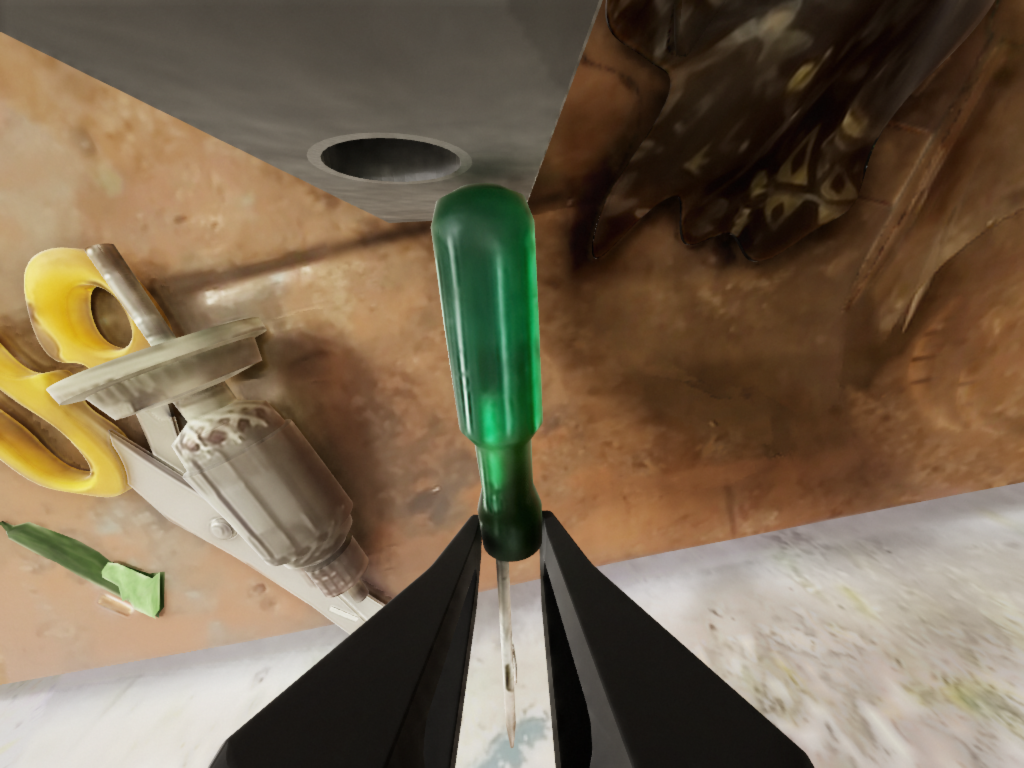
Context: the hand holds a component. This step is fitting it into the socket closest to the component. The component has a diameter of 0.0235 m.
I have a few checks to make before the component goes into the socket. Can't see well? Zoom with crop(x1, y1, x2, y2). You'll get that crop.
crop(260, 70, 790, 600)
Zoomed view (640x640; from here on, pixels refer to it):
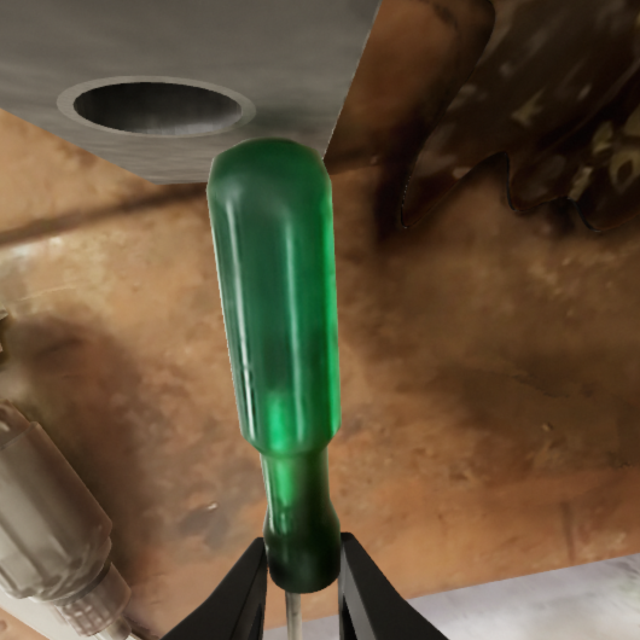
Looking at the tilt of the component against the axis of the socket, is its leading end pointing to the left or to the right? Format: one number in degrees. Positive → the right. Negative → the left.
-1
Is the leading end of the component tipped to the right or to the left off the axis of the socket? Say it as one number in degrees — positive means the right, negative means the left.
-1
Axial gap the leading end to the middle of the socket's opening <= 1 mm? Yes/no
no
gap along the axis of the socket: 3.1 mm
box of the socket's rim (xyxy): [73, 82, 243, 134]
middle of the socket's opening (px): x=162, y=113
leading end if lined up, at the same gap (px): x=165, y=134
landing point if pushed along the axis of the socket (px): x=263, y=121
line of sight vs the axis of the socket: 74°
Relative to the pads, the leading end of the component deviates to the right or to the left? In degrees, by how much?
left, 5°
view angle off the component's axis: 78°
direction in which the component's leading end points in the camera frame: [-0.07, -0.95, -0.31]
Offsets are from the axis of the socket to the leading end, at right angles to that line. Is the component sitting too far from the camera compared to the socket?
Yes
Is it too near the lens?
No
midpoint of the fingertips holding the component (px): x=302, y=554
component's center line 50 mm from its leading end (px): x=287, y=395
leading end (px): x=264, y=140
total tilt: 1°
